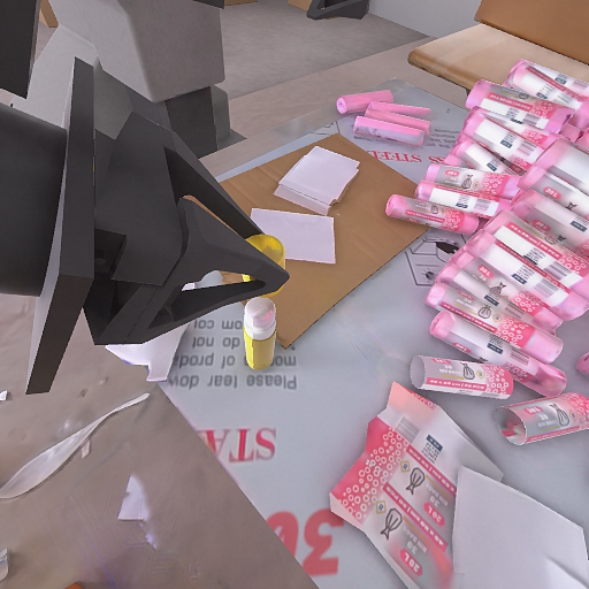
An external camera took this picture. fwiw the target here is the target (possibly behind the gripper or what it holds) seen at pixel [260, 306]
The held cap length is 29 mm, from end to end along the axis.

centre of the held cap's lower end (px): (264, 279)
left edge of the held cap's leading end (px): (244, 280)
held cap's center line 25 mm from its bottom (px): (262, 255)
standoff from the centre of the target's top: 15.1 mm
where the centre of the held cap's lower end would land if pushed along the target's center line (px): (264, 292)

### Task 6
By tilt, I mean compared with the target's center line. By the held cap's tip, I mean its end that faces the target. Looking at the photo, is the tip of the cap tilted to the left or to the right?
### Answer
To the right.

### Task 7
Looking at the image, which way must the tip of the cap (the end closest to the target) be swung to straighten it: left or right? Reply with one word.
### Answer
left

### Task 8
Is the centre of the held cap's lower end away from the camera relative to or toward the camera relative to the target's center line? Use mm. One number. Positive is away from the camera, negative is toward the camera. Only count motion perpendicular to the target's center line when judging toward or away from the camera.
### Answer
+10.7

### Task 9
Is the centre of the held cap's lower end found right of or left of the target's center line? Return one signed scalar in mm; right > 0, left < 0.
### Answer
+2.3

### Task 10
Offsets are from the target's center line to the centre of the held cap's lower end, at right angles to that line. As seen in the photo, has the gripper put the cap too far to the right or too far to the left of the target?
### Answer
It has put it too far to the right.
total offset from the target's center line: 11.0 mm
